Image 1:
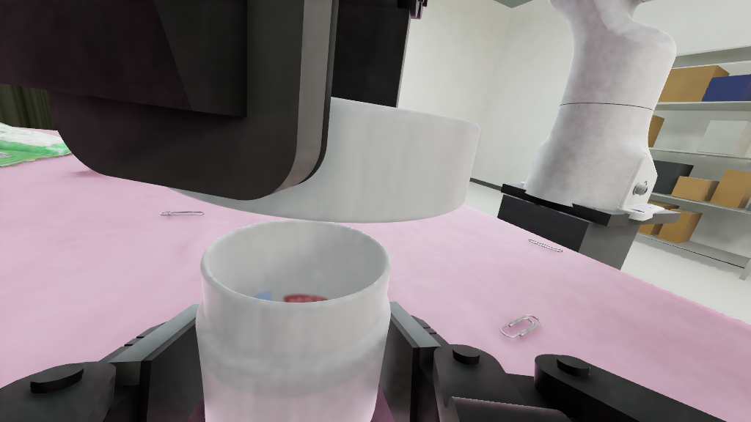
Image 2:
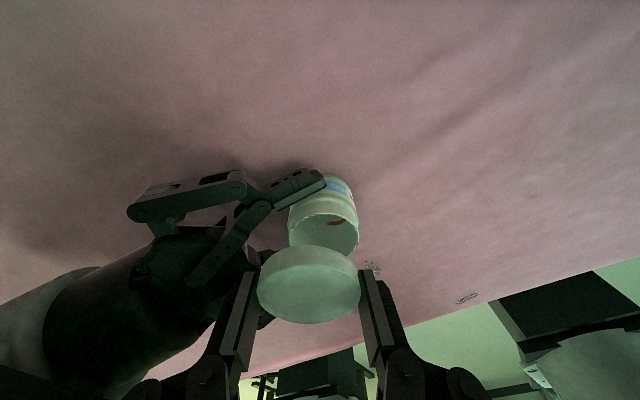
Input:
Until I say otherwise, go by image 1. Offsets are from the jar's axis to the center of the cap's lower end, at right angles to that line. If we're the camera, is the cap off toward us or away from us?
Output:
toward us
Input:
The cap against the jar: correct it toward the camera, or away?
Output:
away
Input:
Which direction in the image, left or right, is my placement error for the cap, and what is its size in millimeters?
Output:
Right, 3.7 mm
